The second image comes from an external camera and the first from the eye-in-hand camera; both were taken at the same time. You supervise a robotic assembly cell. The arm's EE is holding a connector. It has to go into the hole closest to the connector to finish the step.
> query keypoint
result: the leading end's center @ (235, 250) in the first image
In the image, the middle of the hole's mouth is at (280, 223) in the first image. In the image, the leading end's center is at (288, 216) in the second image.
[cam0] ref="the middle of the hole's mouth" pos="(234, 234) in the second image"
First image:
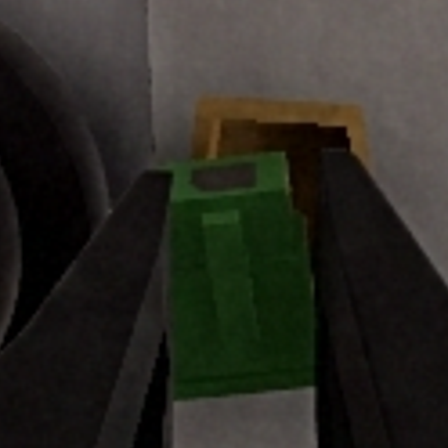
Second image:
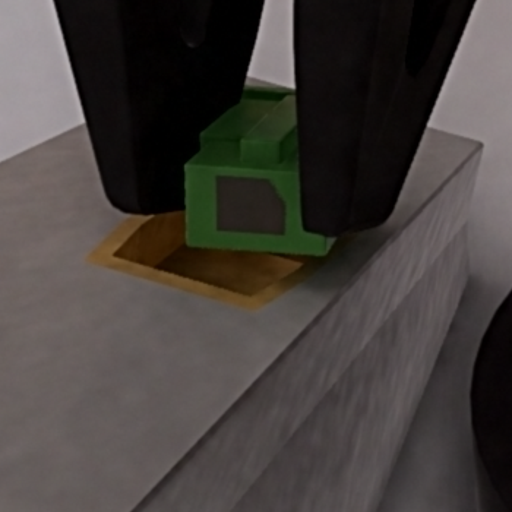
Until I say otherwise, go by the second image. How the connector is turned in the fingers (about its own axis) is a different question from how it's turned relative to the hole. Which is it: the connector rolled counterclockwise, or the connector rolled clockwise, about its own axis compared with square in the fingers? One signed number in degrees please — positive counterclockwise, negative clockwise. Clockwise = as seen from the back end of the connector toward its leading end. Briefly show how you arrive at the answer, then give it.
Across its leading end, its midline runs from (213, 211) to (363, 221)
Square in the fingers, that would run from (217, 207) to (360, 224)
So it's rolled about 8° counterclockwise
Answer: 8

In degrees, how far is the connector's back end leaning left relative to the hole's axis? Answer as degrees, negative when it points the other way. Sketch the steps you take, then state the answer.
Leading end at (288, 216)
10 mm back along its center line: (288, 112)
If it were straight, that would be at (307, 115)
The difference has a component of 19.4 px left
At about 11.3 px/mm, that's 19.4 / 11.3 = 1.7 mm
Its back end leans asin(1.7 / 10) = 10° that way, so its leading end points right
Answer: 10

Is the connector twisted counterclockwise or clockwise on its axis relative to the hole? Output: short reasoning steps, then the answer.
Across its leading end, its midline runs from (213, 211) to (363, 221)
Matched to the hole, that would run from (216, 208) to (360, 224)
So it's rolled about 7° counterclockwise
Answer: counterclockwise

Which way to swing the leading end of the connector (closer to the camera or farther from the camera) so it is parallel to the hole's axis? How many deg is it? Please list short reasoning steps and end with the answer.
If it were straight, the connector would be seen about 68° from end-on
It's seen about 70° from end-on
Its back end leans 70 - 68 = 2° farther from the camera, so its leading end points closer to the camera
Answer: 2° farther
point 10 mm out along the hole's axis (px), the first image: (262, 279)
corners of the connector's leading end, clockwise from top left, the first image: (145, 162), (295, 145), (319, 330), (180, 345)
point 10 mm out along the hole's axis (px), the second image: (252, 133)
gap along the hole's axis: 2.3 mm
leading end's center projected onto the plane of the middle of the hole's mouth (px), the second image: (283, 239)
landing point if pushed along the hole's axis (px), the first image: (239, 238)

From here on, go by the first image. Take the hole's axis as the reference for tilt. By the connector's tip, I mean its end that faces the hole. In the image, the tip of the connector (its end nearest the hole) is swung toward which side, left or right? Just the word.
left
